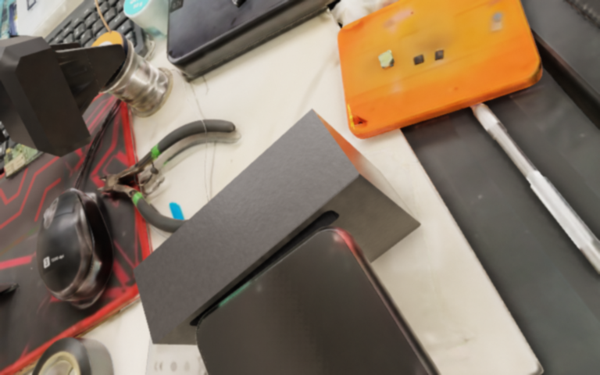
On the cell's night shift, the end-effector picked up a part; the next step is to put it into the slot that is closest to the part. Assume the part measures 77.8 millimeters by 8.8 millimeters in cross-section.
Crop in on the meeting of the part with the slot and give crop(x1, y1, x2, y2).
crop(80, 65, 390, 375)
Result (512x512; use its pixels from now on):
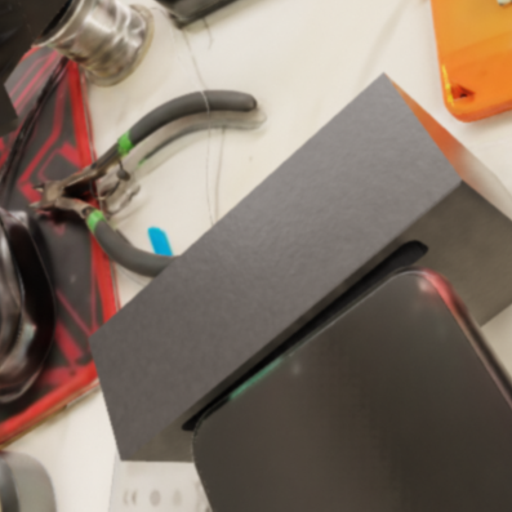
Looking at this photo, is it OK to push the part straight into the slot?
No. Swing the part's tail end 5.3° closer to the camera, pivoting on its leading end. Turn it 2.0° counterclockwise, as seen from its tail end. Move the part 3 mm farther from the camera. Then push it straight in.
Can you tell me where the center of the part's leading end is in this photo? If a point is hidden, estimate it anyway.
(302, 343)
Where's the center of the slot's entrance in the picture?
(300, 342)
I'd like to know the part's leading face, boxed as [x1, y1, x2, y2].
[190, 258, 418, 419]
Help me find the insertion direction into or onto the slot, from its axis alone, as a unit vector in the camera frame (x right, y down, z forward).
[-0.43, -0.71, 0.55]
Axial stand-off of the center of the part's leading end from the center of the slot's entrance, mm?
2 mm
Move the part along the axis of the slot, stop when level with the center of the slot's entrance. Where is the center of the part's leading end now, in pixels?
(298, 336)
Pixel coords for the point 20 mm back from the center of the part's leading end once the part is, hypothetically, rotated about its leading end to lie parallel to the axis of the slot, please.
(335, 416)
